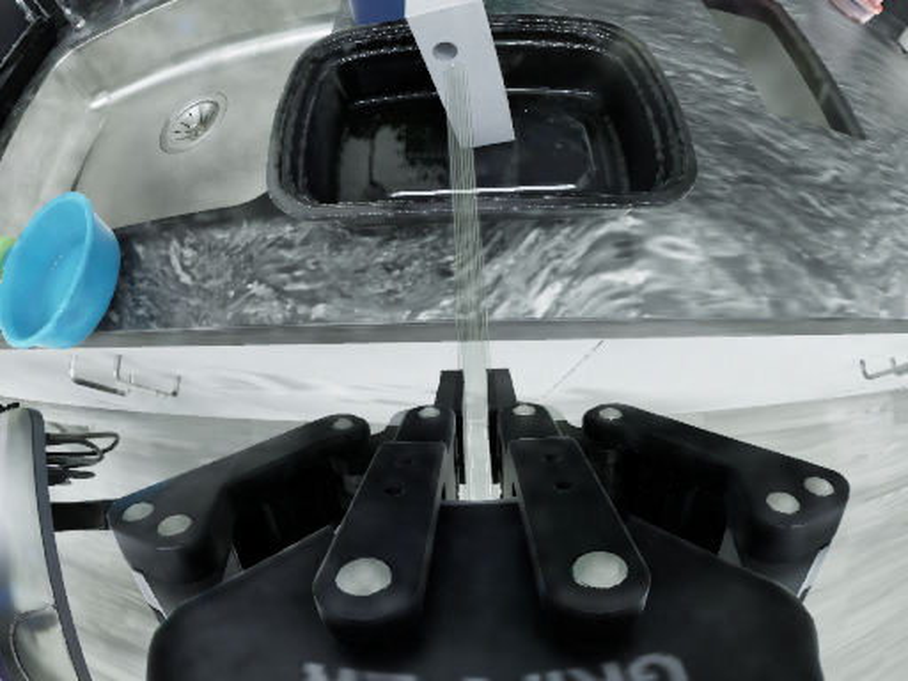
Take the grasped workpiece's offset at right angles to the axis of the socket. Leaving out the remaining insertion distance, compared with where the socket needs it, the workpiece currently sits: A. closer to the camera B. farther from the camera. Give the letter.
B
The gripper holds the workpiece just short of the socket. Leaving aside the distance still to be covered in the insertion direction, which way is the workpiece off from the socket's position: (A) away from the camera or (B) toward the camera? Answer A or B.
A
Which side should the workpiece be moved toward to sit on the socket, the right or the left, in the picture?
left
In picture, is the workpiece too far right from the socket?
Yes
